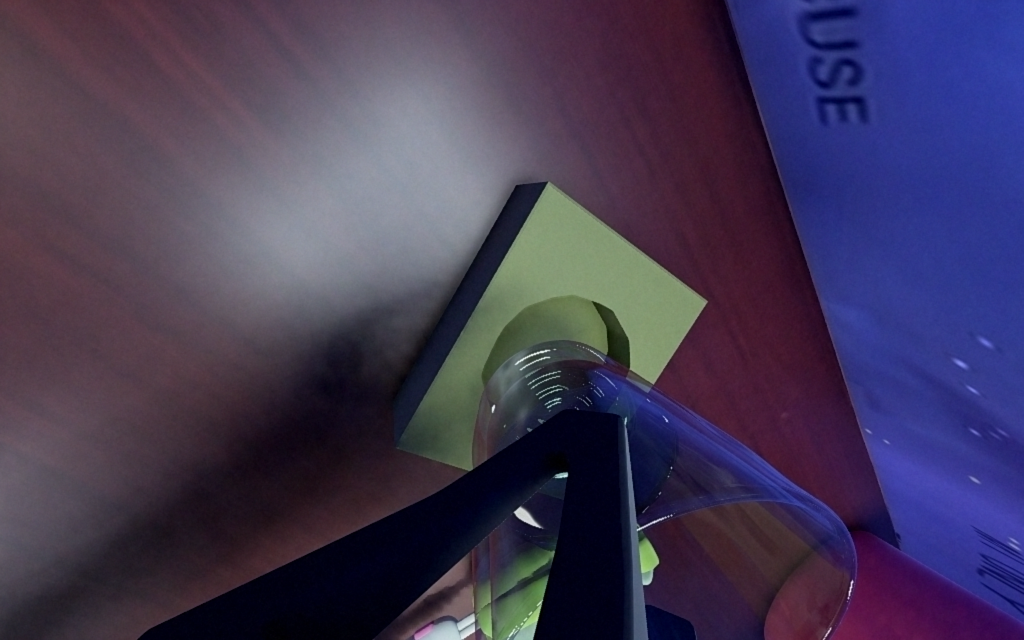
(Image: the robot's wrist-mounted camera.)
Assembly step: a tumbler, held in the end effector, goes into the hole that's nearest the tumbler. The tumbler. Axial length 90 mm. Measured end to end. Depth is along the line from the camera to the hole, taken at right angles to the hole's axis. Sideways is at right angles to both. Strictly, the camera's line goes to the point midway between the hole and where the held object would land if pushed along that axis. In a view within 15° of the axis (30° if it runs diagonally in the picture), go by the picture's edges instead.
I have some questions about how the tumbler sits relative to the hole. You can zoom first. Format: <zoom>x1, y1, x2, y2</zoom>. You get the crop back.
<zoom>280, 110, 810, 640</zoom>
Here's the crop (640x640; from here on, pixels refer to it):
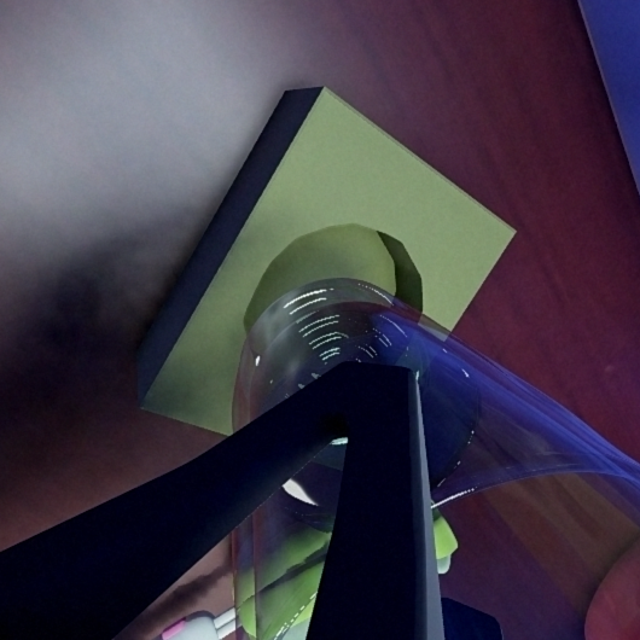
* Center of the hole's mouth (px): (339, 315)
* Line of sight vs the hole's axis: 36 degrees
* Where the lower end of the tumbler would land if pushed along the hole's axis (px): (319, 348)
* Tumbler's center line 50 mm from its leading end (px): (387, 469)
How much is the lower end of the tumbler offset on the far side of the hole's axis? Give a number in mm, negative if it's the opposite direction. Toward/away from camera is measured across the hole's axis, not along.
4.9
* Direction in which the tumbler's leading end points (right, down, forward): [-0.20, -0.34, 0.92]
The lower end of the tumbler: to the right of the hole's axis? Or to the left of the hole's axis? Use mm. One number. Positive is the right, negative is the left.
-12.9
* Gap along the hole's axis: 6.6 mm
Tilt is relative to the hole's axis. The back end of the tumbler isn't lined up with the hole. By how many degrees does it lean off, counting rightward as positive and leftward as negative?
-6°
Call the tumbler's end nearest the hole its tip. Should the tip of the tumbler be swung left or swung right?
It should be swung left.
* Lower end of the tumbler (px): (327, 357)
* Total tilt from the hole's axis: 7 degrees
